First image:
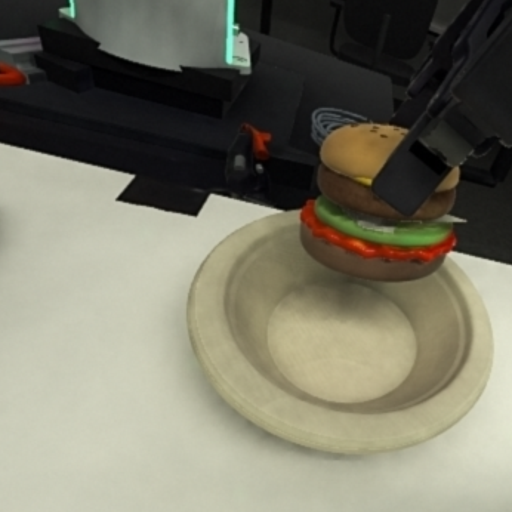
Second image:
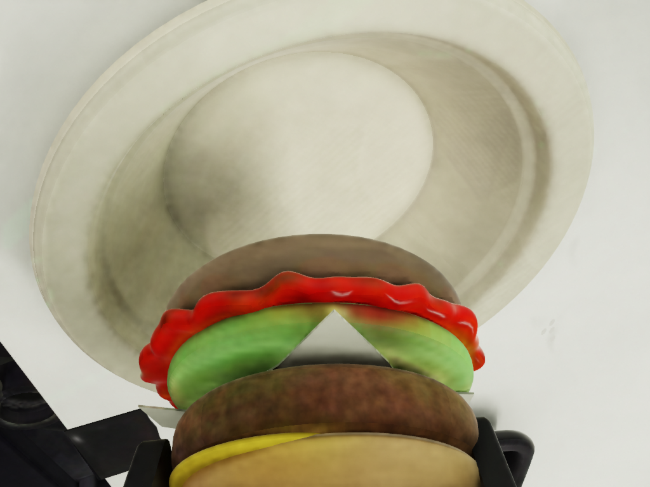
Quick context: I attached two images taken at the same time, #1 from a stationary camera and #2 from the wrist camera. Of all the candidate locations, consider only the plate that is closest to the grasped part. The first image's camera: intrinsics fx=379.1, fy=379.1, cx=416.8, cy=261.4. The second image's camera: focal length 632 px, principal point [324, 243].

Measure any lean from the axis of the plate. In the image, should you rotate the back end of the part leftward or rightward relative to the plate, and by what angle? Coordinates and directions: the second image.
Rightward, 14°

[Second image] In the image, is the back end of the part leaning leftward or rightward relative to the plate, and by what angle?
Leftward, 14°

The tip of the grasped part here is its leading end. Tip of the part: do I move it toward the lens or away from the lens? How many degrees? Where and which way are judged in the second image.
Away from the lens, 4°

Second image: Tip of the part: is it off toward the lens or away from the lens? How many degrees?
Toward the lens, 4°

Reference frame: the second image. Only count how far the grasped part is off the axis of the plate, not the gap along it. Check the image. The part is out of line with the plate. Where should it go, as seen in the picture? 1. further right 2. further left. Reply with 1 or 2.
1

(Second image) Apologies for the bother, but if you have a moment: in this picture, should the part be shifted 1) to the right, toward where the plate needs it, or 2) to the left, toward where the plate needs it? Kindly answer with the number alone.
1
